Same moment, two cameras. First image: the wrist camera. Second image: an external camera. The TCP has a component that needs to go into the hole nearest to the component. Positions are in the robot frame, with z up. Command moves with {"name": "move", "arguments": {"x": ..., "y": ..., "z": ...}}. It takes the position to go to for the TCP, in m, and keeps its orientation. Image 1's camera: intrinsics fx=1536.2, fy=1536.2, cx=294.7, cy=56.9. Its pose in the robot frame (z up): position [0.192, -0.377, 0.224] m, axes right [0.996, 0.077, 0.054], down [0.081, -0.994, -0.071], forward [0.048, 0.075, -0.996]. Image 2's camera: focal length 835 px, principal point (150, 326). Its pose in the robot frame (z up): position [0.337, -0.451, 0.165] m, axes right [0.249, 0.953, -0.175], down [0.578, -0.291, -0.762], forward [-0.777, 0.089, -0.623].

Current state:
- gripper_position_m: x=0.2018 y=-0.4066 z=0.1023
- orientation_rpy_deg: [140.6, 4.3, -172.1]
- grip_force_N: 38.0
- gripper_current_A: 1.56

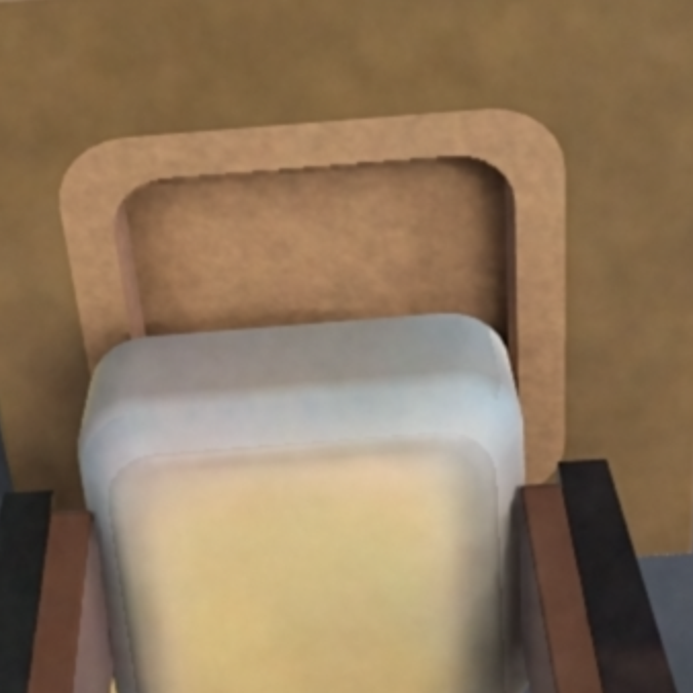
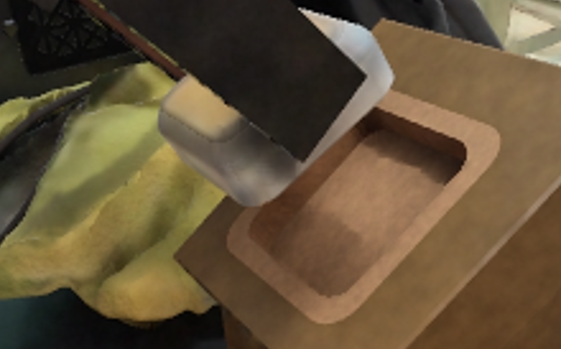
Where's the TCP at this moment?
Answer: x=0.2018 y=-0.4066 z=0.1023

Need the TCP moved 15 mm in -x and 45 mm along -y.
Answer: {"name": "move", "arguments": {"x": 0.1868, "y": -0.4516, "z": 0.1023}}
